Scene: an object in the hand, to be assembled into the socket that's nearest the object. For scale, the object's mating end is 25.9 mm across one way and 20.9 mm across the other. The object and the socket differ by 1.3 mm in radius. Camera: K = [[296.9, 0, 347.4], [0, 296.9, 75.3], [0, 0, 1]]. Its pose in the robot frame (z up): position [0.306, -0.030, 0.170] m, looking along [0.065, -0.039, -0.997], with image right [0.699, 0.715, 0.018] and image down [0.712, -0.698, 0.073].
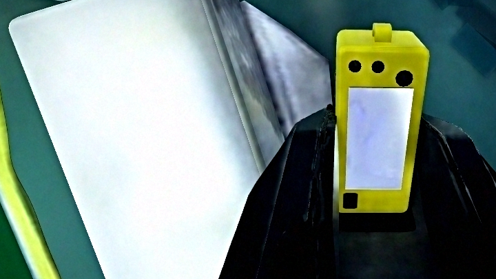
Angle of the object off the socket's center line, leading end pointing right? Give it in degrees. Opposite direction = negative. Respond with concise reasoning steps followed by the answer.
Leading end at [368, 193]
50 mm back along its center line: [377, 70]
If it were straight, that would be at [378, 76]
The difference has a component of 1.5 px left
At about 3.28 px/mm, that's 1.5 / 3.28 = 0.5 mm
Its tail end leans asin(0.5 / 50) = 1° that way, so its leading end points right
Answer: +1
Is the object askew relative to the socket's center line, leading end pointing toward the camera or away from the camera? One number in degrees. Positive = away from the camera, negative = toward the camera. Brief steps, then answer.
If it were straight, the object would be seen about 41° from end-on
It's seen about 46° from end-on
Its tail end leans 46 - 41 = 5° away from the camera, so its leading end points toward the camera
Answer: -5
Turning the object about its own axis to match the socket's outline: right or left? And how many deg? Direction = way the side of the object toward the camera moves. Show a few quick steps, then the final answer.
Across its leading end, its midline runs from [335, 193] to [401, 193]
Matched to the socket, that would run from [335, 192] to [402, 193]
So it's rolled about 1° right
Answer: left, 1°
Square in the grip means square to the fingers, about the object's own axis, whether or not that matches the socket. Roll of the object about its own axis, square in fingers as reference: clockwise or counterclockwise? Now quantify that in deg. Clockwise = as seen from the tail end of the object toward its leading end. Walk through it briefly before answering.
Across its leading end, its midline runs from [335, 193] to [401, 193]
Square in the fingers, that would run from [335, 192] to [402, 194]
So it's rolled about 2° counterclockwise
Answer: counterclockwise, 2°
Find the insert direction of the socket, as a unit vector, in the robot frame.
[0.64, -0.66, -0.40]
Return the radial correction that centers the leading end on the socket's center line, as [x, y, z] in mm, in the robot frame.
[1.7, 0.4, 2.1]
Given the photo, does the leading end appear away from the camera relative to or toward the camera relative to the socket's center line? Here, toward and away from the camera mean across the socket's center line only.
away
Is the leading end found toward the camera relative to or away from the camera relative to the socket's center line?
away
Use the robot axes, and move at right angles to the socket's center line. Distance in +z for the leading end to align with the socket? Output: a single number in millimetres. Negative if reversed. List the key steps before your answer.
Move right ≈ 1.9 mm, along [0.75, 0.65, 0.14]
Move away from the camera ≈ -2.0 mm, along [-0.17, 0.38, -0.91]
z: 1.9 × 0.14 + -2.0 × -0.91 = 2.1 mm
Answer: +2.1
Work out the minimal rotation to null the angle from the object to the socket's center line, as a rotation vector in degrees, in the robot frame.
[3, 3, 0]
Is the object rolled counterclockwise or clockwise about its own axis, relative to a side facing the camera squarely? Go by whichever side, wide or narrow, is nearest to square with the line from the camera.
counterclockwise
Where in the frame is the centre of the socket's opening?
[372, 202]
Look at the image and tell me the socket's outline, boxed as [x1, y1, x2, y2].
[333, 178, 417, 232]
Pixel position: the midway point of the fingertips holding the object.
[373, 115]
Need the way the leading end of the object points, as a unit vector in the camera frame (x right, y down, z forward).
[-0.03, 0.92, 0.39]
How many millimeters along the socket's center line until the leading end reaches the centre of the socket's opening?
2.4 mm
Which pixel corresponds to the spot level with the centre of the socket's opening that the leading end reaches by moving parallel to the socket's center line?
[368, 197]
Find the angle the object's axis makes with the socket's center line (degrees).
5°
